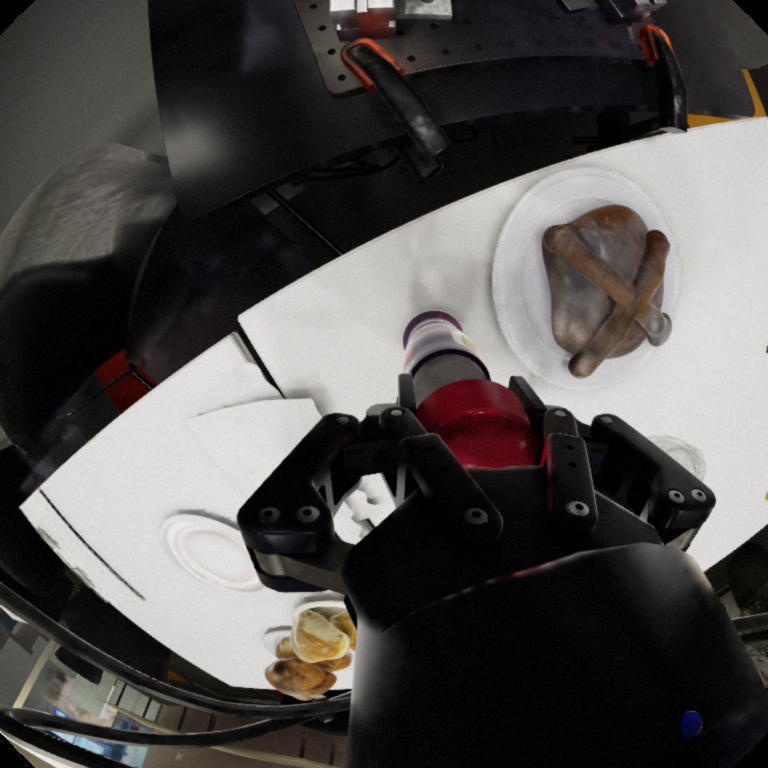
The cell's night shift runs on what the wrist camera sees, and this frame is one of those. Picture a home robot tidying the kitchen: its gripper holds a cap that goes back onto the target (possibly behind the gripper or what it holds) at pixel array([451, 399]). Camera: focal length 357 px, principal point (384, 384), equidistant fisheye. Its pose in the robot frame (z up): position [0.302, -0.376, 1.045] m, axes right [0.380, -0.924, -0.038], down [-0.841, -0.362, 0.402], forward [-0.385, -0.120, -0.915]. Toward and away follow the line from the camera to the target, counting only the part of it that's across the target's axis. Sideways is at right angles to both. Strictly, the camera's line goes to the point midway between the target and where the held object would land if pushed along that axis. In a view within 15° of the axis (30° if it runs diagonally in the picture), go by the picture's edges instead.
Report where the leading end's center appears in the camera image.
(468, 429)
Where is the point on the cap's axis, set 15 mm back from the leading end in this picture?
(474, 452)
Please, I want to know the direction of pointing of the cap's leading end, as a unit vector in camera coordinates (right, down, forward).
[0.04, -0.52, 0.86]
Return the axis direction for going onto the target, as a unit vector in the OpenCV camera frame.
[0.04, -0.40, 0.92]
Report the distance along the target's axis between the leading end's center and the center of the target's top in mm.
34.6 mm
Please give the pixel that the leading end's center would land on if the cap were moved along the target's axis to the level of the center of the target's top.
(457, 394)
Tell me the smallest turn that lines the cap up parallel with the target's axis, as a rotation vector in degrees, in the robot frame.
[-3, 7, 0]
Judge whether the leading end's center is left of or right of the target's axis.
Right
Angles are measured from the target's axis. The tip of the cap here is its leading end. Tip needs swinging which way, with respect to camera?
Away from the camera.
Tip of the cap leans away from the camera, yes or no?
No
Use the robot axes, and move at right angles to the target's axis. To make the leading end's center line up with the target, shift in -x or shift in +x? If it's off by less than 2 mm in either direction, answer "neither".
-x
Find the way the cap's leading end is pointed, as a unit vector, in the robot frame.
[0.12, 0.05, -0.99]
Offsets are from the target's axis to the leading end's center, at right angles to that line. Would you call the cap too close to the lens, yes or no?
Yes
